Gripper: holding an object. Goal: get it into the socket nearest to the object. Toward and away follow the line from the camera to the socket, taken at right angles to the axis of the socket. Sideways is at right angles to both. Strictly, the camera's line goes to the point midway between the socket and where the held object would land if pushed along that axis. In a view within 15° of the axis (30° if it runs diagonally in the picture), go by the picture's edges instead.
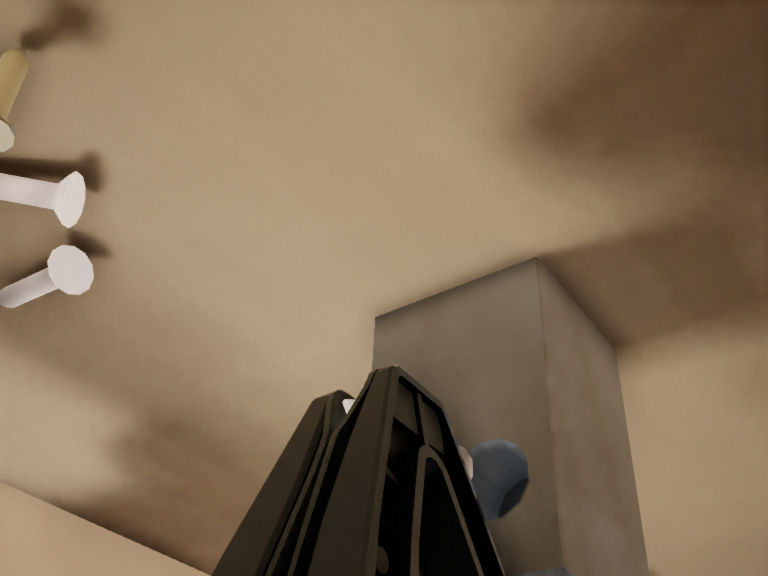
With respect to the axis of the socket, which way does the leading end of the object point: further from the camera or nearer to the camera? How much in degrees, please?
Further, 2°
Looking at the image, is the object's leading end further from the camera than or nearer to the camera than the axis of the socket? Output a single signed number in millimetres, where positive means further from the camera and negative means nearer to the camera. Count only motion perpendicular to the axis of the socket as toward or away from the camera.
-3.0
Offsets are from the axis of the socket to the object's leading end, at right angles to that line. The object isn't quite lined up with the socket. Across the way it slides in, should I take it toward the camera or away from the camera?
away
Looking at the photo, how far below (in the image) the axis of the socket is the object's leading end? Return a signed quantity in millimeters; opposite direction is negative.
3.5
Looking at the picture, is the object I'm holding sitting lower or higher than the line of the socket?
lower
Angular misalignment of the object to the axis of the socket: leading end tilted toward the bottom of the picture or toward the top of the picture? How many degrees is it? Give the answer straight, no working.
0°
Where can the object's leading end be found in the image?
[445, 475]
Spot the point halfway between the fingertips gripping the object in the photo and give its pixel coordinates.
[389, 413]
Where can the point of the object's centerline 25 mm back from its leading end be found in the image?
[346, 403]
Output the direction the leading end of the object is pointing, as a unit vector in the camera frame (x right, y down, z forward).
[0.55, 0.51, 0.66]
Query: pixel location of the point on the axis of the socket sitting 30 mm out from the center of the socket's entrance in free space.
[382, 395]
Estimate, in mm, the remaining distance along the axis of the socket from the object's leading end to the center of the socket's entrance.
13.0 mm
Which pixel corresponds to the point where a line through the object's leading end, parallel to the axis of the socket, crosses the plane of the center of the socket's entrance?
[489, 507]
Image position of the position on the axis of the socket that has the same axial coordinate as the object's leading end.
[447, 445]
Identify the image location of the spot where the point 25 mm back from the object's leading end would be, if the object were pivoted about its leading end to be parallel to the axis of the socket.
[343, 399]
